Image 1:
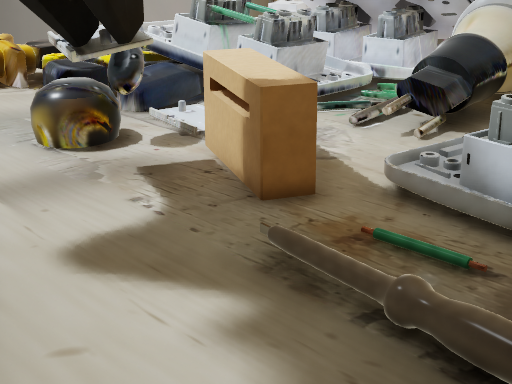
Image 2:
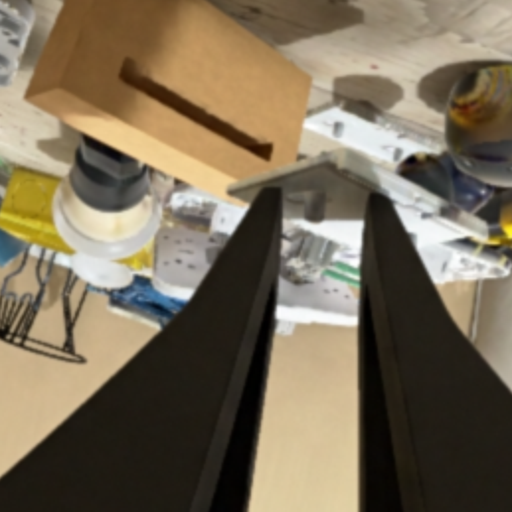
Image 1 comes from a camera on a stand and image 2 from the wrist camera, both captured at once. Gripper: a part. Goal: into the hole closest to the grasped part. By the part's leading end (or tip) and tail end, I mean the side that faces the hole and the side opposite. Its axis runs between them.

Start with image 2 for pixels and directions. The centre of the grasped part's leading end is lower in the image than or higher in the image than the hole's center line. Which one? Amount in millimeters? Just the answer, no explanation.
25.3 mm lower
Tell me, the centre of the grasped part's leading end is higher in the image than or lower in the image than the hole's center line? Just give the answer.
Lower
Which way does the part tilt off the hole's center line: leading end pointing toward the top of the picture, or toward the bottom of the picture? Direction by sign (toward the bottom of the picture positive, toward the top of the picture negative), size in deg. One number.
9
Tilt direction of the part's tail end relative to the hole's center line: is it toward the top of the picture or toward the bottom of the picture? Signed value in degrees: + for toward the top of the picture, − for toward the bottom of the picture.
9
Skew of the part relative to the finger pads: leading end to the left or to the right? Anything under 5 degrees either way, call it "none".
Left
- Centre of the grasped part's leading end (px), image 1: [136, 31]
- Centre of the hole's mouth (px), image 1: [228, 97]
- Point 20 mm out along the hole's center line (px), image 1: [172, 101]
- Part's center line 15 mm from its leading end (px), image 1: [93, 40]
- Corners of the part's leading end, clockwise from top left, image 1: [120, 20], [153, 37], [154, 43], [121, 25]
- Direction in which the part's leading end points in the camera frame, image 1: [0.91, -0.27, 0.31]
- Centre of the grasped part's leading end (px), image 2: [310, 225]
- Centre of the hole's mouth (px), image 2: [203, 114]
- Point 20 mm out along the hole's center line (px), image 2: [265, 103]
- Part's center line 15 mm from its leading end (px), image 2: [372, 211]
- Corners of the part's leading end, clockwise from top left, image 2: [226, 185], [376, 247], [376, 255], [225, 195]
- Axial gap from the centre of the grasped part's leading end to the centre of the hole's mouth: 29.3 mm
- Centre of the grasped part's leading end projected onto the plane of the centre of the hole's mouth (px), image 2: [211, 224]
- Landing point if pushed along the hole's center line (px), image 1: [218, 26]
